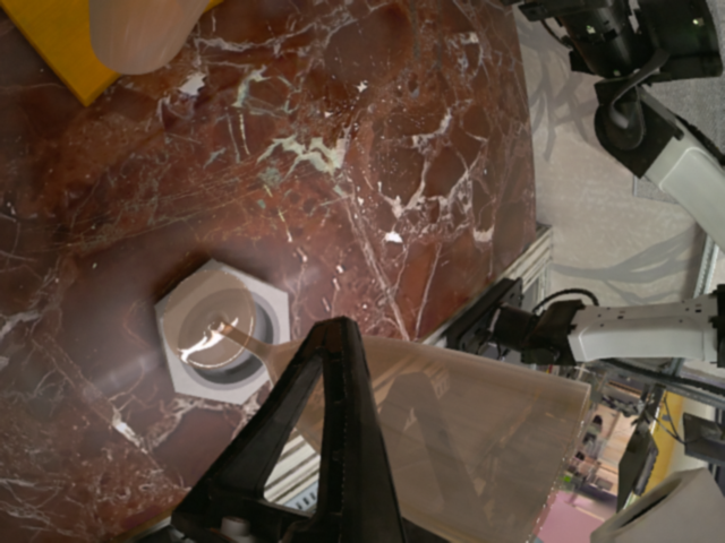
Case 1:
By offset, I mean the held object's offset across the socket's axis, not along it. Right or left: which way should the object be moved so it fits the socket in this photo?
right

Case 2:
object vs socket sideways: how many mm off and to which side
14 mm, left

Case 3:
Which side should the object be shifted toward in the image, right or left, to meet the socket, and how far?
Right, 14 mm

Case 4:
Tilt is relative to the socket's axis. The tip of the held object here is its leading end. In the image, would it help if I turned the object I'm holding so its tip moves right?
Yes

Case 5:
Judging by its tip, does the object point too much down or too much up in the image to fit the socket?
down

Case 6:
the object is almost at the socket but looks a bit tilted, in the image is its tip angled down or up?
its tip is angled down.

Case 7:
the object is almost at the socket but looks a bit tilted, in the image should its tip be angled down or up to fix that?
its tip should be angled up.

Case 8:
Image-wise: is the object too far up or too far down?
Too far up
